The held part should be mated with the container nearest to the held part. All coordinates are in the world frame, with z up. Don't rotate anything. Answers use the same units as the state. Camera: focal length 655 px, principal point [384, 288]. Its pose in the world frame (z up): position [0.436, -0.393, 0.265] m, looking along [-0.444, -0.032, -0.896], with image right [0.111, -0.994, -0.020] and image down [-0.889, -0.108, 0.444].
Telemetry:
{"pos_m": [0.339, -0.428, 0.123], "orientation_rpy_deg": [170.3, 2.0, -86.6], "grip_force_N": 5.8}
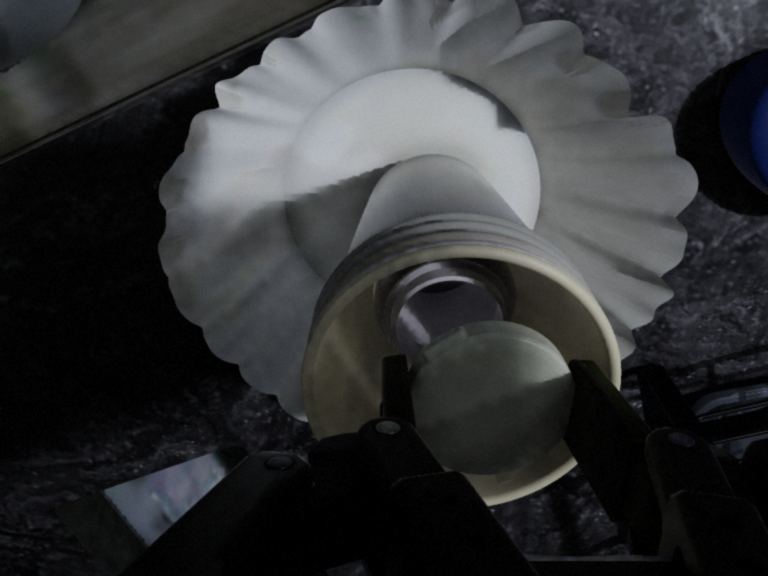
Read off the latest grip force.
5.8 N
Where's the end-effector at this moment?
[0.339, -0.428, 0.123]
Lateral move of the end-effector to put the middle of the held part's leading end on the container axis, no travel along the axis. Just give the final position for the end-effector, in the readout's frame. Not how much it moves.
[0.336, -0.422, 0.123]
